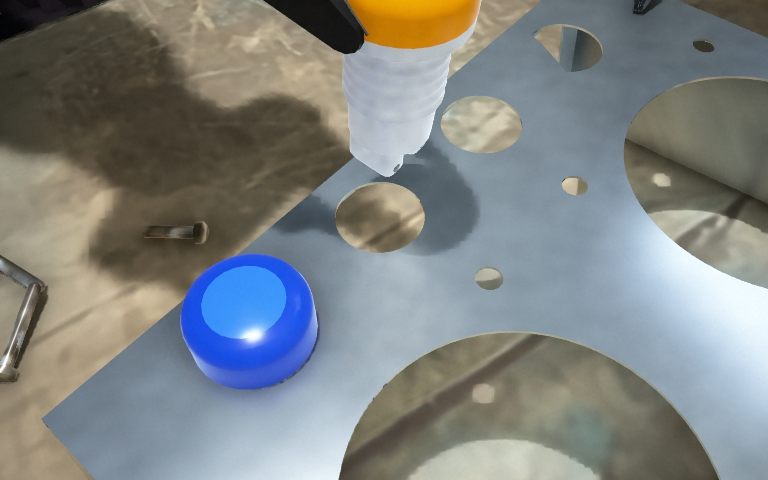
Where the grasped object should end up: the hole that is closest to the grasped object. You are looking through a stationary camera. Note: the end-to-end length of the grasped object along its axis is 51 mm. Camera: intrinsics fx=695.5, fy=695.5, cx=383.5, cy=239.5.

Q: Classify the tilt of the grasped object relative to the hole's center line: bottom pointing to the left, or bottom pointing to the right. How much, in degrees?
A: Left, 4.5 deg
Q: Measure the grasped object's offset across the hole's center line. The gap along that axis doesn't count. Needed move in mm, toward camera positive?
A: 3.8 mm
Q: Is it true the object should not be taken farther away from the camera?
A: Yes
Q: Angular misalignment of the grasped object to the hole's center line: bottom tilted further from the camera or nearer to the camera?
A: Further
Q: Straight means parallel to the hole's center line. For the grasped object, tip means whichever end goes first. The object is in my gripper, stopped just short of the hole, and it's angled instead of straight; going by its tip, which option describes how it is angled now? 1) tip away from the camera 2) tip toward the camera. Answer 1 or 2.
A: 1
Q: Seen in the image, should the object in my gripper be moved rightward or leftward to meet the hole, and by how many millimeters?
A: Leftward, 2.1 mm
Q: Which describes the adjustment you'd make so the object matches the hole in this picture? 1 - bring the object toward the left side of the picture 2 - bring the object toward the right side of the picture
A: 1
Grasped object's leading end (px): (387, 151)
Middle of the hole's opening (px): (379, 216)
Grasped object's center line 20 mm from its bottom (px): (393, 84)
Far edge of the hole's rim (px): (378, 181)
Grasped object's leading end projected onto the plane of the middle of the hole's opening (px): (388, 203)
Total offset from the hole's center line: 4.3 mm
